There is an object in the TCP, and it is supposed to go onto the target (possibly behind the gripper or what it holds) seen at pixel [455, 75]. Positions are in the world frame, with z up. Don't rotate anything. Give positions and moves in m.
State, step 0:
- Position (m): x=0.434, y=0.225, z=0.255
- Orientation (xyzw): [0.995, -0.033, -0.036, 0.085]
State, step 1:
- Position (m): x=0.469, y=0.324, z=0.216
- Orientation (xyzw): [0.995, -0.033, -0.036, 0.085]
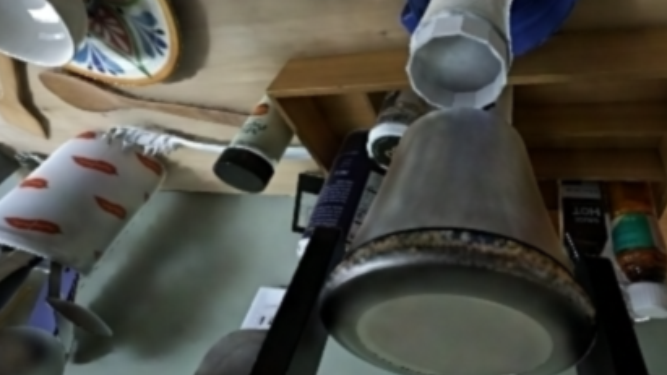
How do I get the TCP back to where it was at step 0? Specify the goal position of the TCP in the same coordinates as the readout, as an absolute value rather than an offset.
x=0.434, y=0.225, z=0.255
